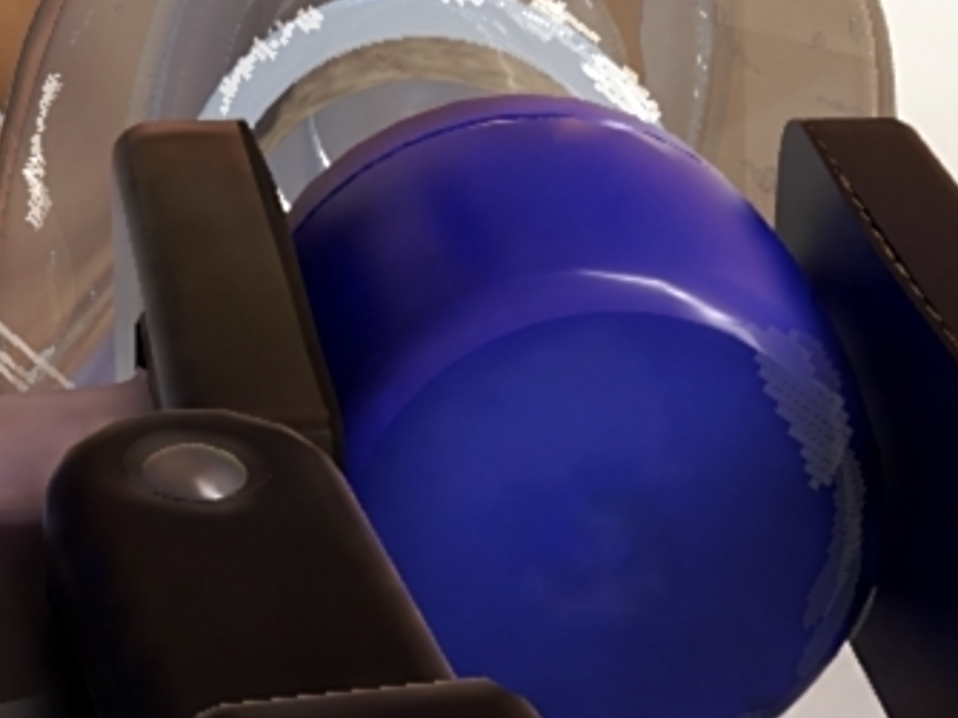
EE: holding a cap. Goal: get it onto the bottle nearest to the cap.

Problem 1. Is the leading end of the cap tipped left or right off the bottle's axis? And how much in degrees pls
10 degrees left
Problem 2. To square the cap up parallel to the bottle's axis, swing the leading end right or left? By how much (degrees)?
10 degrees right
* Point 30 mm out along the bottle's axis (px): [432, 346]
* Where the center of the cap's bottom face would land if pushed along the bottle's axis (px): [497, 315]
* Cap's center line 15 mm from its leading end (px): [567, 479]
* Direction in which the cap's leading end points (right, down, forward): [-0.03, -0.26, 0.96]
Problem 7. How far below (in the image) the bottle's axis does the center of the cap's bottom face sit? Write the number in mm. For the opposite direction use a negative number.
+2
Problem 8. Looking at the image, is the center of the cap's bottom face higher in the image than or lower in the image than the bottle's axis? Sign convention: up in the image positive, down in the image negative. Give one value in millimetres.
-2
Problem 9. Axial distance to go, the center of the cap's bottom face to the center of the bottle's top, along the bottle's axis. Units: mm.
Can't tell exactly when looking along the axis: probably 7 to 26 mm. A look from the side would settle it.
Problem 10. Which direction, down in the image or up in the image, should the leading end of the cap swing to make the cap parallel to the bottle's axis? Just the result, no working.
Down
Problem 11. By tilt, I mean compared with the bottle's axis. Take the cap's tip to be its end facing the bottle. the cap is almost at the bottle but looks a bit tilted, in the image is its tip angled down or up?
its tip is angled up.
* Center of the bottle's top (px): [428, 278]
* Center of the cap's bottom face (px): [504, 342]
